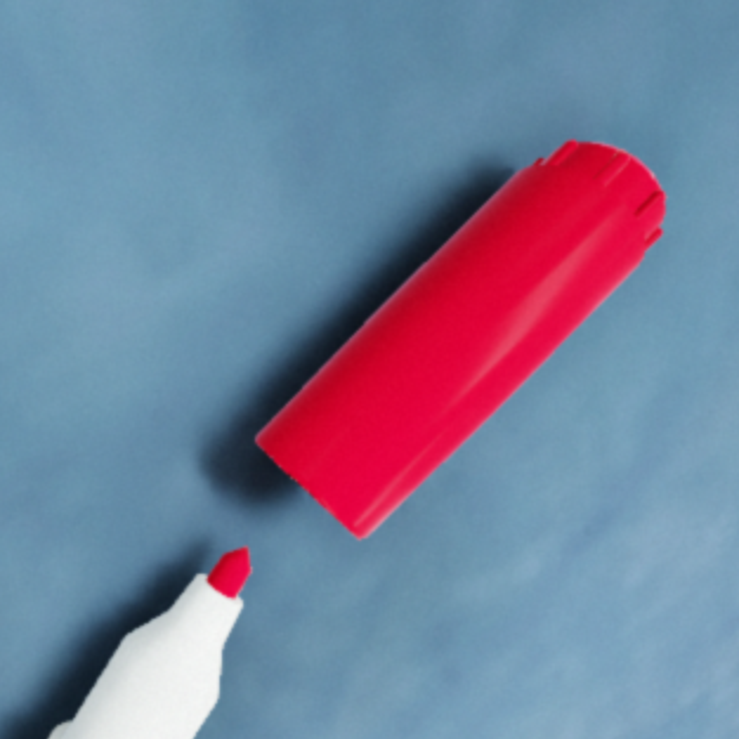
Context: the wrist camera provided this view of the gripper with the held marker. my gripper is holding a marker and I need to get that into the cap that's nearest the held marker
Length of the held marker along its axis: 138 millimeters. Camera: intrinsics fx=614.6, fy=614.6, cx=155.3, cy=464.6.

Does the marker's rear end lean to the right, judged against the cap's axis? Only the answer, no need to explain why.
yes
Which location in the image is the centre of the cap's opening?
(305, 489)
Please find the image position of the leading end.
(247, 545)
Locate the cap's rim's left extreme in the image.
(261, 447)
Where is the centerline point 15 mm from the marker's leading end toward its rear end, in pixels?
(185, 644)
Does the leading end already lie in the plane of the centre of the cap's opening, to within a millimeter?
no
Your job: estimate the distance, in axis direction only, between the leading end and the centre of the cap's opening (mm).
10
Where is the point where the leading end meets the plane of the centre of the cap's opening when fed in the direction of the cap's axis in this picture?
(304, 488)
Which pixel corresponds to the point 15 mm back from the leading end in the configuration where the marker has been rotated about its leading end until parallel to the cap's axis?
(166, 628)
